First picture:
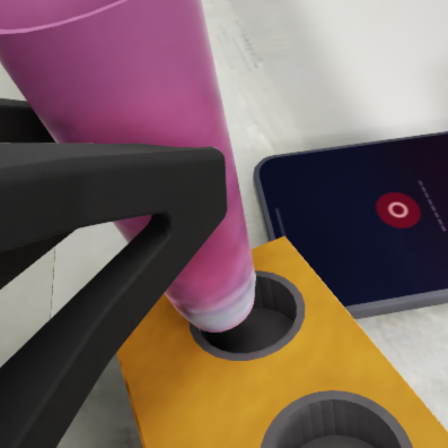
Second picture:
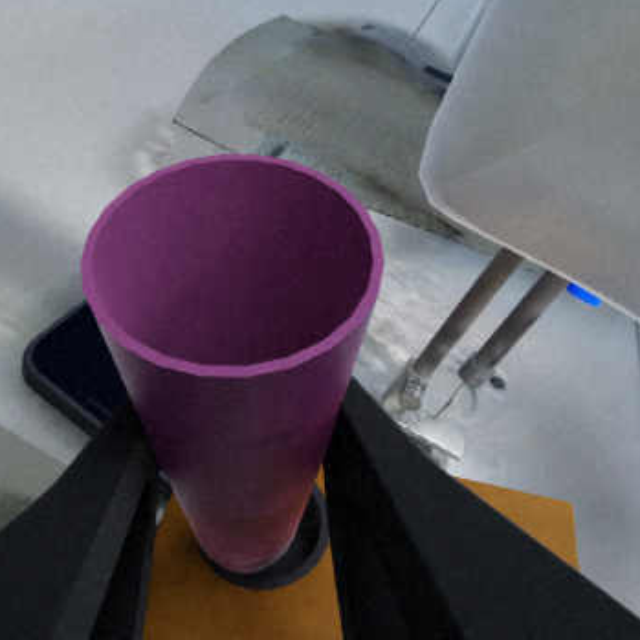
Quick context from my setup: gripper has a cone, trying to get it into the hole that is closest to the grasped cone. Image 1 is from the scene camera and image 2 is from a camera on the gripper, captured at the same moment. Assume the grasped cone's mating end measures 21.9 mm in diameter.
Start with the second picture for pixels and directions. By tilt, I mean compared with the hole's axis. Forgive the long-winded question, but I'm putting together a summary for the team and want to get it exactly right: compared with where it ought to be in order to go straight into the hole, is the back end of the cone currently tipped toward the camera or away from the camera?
Toward
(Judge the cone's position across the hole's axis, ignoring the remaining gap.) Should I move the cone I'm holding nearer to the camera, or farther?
I should move it farther.
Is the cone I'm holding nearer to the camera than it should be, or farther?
It's nearer than it should be.
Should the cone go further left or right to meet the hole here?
right
